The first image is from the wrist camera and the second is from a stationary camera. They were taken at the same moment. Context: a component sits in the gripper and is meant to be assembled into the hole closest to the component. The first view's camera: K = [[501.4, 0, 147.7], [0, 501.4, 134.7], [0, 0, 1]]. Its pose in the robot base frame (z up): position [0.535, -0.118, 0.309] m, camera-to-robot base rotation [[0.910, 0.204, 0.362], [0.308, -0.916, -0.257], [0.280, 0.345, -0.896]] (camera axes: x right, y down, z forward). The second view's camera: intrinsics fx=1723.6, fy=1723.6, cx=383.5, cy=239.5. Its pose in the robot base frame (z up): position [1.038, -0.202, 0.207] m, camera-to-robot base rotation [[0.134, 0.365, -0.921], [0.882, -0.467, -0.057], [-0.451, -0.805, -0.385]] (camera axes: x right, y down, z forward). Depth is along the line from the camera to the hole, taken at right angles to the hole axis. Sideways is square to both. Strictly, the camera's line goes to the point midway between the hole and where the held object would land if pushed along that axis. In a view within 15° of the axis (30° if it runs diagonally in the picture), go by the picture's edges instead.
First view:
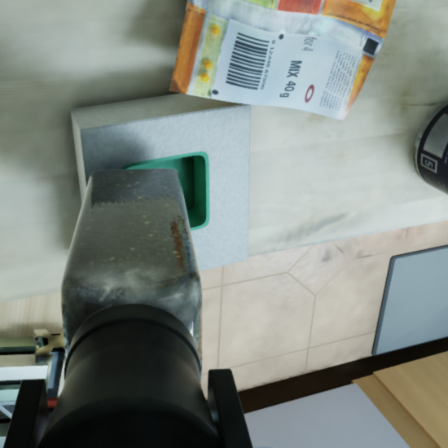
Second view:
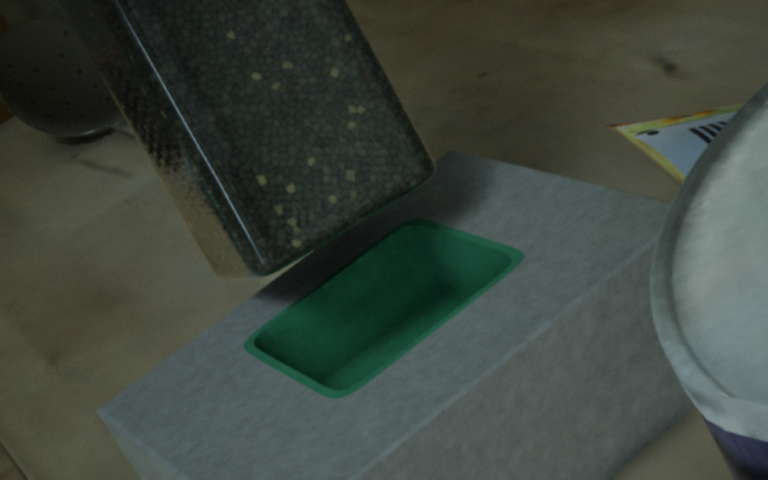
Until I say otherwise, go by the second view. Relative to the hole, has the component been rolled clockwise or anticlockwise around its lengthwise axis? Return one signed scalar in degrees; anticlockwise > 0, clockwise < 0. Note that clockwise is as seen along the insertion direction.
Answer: -2.3

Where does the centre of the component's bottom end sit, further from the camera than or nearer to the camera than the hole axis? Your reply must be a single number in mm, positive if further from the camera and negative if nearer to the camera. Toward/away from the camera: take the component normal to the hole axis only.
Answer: +23.7

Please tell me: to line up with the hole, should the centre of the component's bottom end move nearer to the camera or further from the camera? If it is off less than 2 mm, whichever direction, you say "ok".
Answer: nearer

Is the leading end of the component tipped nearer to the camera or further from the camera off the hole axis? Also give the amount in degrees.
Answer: 16.0° nearer

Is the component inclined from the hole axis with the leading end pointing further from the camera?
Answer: no

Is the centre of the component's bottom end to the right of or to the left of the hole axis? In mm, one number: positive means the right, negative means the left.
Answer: -2.2

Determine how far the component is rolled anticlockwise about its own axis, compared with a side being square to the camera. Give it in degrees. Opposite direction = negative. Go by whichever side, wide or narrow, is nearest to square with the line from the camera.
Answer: +14.7
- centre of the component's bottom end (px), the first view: [135, 207]
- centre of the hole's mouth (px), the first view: [166, 197]
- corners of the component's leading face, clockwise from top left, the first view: [89, 169], [178, 166], [179, 243], [94, 246]
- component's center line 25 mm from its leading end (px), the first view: [135, 227]
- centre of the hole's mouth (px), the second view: [378, 301]
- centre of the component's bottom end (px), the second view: [326, 230]
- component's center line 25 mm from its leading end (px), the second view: [276, 141]
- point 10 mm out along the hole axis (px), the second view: [358, 268]
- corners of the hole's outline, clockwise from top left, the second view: [245, 342], [409, 221], [521, 257], [342, 396]
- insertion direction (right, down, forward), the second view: [0.45, 0.81, 0.39]
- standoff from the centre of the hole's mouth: 12.8 mm
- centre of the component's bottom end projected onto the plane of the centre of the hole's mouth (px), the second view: [350, 272]
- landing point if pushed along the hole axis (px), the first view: [130, 198]
